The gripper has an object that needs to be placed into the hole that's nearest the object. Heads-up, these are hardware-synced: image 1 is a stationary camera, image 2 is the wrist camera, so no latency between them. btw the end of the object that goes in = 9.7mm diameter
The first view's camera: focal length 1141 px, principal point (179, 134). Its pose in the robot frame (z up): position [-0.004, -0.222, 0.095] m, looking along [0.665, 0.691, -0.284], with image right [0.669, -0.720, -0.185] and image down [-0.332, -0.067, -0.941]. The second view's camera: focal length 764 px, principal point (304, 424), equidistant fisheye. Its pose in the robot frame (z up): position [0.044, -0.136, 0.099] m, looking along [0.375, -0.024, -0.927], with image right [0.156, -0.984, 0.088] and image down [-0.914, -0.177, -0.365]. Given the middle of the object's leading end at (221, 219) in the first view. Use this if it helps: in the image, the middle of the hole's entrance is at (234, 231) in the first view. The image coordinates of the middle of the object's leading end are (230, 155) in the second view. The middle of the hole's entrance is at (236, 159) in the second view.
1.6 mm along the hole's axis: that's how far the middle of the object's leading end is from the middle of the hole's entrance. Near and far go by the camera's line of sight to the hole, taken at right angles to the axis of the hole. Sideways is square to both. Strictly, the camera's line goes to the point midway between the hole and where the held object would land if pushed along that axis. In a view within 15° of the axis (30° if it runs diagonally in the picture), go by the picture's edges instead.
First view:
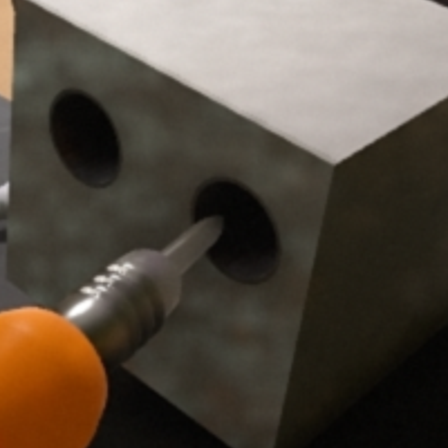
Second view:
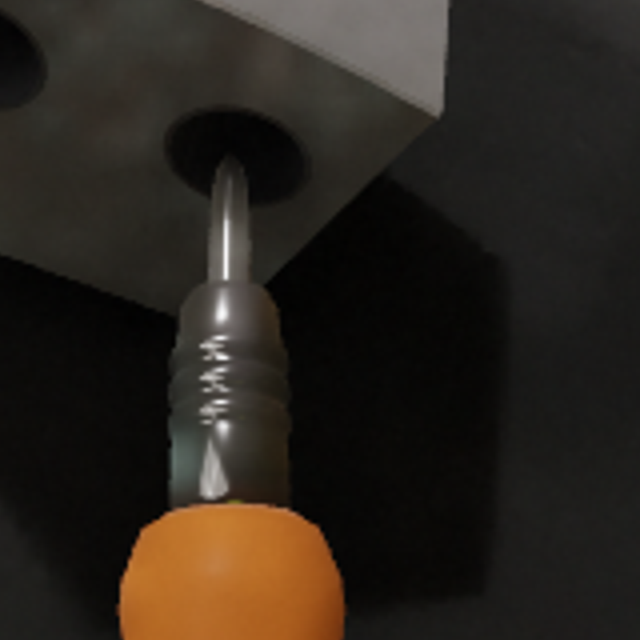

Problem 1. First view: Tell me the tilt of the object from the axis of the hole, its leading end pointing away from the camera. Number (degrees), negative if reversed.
9.3
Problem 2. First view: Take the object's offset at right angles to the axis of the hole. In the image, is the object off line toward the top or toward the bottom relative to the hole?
Toward the top
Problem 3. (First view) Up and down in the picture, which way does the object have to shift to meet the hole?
Down
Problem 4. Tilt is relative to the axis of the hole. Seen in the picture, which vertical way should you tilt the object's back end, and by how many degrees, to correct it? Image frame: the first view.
Up, 6.7°
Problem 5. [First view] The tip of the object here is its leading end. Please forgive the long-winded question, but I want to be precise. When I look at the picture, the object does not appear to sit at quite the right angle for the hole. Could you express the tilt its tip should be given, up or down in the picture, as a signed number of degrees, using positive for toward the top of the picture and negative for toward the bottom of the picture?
-6.7°
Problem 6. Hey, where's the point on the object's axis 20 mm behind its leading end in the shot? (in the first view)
(137, 292)
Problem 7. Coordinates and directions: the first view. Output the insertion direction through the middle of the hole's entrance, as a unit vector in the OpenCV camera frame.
[0.67, -0.33, 0.67]
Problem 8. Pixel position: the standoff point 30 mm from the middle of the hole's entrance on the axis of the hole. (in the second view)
(164, 440)
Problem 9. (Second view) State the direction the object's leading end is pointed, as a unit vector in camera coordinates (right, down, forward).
[-0.04, -0.94, 0.34]
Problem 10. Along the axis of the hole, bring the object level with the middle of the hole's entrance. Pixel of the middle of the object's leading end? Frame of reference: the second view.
(234, 143)
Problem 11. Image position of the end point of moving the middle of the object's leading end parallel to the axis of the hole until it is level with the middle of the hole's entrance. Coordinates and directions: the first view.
(229, 214)
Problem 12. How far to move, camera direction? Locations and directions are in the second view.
2.2 mm away from the camera.
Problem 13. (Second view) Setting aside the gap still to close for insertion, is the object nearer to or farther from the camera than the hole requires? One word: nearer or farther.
nearer
